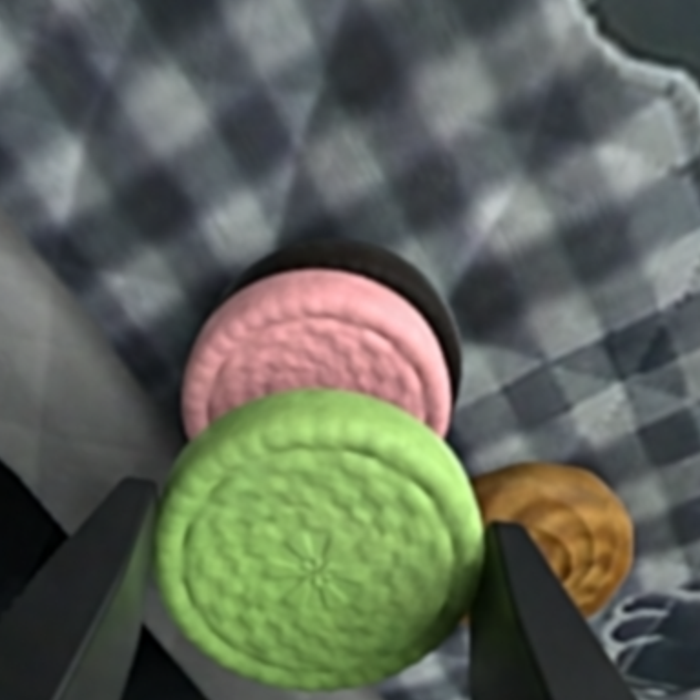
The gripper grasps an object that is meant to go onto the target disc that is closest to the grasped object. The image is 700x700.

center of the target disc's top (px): (315, 421)
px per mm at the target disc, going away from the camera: 5.9
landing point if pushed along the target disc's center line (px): (317, 467)
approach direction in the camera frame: [0.02, -0.50, 0.86]
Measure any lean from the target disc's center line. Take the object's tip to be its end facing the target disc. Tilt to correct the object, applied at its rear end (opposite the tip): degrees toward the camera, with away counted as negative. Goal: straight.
-6.5°
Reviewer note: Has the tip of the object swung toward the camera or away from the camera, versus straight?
The tip has swung 6.5° away from the camera.
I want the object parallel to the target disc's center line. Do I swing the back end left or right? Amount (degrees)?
0.0°
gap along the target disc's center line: 13 mm
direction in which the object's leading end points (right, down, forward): [0.02, -0.40, 0.91]
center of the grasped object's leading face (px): (316, 525)
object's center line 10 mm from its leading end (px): (316, 571)
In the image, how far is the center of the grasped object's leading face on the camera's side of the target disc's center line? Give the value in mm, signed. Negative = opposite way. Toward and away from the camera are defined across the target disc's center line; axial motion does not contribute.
-8
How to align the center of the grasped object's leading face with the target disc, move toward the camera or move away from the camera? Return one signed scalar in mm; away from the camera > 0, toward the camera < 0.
-8
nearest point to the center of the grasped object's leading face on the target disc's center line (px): (314, 476)
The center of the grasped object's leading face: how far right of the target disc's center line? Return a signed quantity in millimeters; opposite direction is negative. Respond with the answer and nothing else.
0
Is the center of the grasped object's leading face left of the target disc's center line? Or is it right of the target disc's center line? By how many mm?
0 mm
